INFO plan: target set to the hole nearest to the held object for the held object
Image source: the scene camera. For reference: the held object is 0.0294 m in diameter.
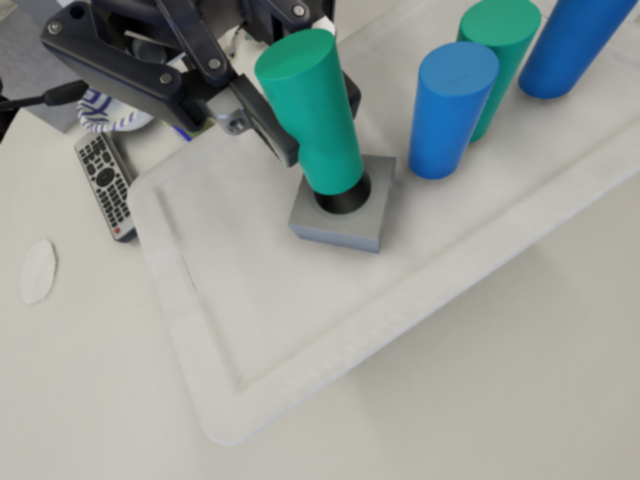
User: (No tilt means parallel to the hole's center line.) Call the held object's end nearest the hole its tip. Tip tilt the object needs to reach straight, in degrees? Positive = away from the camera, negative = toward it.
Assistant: +12°
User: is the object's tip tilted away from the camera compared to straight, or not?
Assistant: no
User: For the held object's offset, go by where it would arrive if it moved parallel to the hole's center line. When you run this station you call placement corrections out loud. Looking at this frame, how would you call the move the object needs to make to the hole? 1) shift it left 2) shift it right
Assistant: 2
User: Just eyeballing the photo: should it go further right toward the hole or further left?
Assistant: It should go further right.
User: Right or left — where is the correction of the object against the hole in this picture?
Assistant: Right
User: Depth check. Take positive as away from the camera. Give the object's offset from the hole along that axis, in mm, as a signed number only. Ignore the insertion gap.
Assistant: +6.1
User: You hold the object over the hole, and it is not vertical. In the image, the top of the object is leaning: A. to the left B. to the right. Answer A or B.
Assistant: A
